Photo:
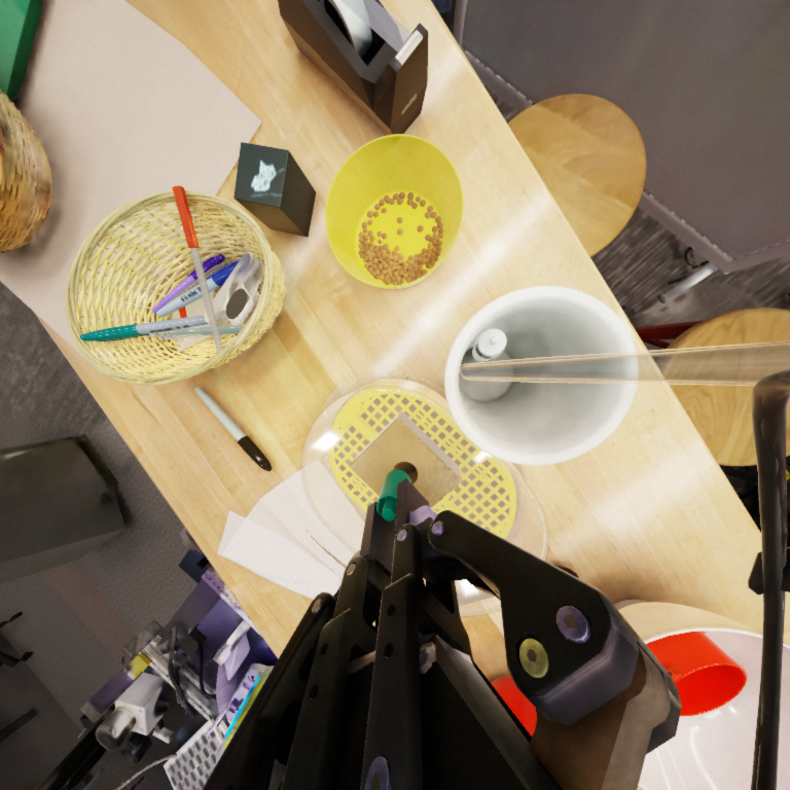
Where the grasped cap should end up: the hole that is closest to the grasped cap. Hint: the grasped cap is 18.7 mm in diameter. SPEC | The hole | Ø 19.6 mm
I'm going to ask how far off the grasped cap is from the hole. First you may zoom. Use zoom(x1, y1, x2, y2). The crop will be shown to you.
zoom(340, 440, 450, 550)
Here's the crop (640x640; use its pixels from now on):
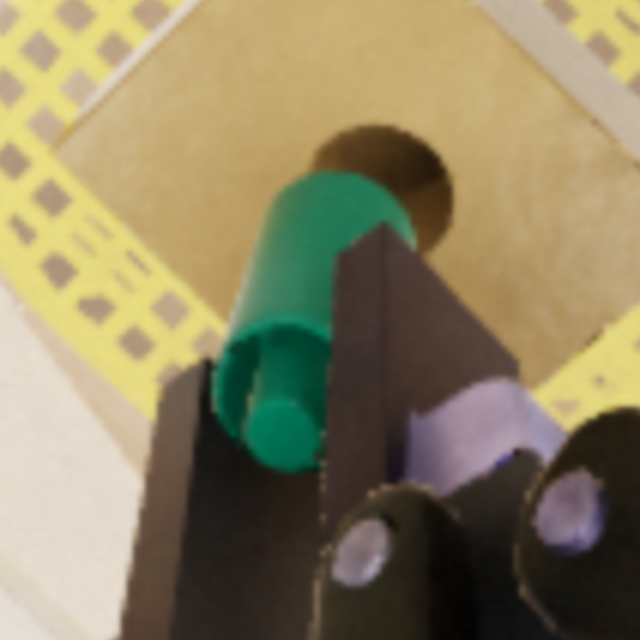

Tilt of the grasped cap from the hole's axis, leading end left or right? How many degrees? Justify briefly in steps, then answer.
Leading end at (337, 245)
30 mm back along its center line: (294, 398)
If it were straight, that would be at (296, 395)
The difference has a component of 0.9 px left
At about 10.39 px/mm, that's 0.9 / 10.39 = 0.1 mm
Its rear end leans asin(0.1 / 30) = 0° that way
So: 0 degrees

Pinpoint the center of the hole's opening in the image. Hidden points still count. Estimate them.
(377, 196)

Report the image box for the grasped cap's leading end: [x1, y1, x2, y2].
[259, 171, 416, 318]

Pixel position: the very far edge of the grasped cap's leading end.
(319, 315)

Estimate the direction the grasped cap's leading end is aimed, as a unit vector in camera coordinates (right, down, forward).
[0.15, -0.13, 0.98]

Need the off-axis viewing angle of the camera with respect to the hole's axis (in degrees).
26

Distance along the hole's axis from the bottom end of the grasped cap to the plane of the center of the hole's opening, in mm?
15.6 mm

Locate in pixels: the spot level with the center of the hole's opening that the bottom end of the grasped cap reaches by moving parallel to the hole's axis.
(353, 186)
